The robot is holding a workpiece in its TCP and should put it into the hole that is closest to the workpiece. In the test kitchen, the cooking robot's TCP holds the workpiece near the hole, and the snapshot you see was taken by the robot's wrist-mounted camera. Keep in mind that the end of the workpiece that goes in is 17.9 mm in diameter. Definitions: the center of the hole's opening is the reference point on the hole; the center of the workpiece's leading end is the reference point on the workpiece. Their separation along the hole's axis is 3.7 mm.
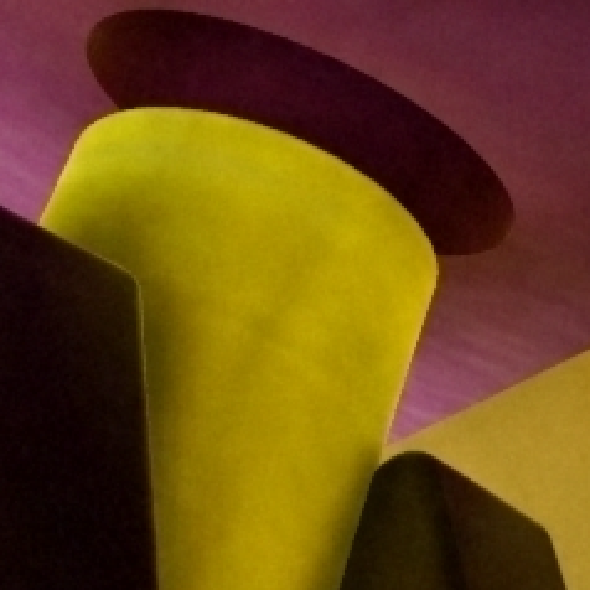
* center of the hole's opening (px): [295, 143]
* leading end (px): [253, 220]
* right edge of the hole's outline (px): [505, 241]
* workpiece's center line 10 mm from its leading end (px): [168, 434]
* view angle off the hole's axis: 70 degrees
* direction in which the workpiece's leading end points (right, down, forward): [0.35, -0.90, 0.26]
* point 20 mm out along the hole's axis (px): [94, 581]
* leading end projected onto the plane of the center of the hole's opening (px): [289, 142]
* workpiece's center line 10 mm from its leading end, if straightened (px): [154, 437]
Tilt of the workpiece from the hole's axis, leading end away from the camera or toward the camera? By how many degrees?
away, 9 degrees
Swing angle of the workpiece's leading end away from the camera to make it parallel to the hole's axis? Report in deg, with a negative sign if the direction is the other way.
-9
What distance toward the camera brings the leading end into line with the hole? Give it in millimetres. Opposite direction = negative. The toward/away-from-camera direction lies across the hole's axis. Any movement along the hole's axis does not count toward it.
0
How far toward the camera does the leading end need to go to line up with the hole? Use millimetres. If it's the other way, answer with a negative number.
0
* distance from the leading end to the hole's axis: 0 mm
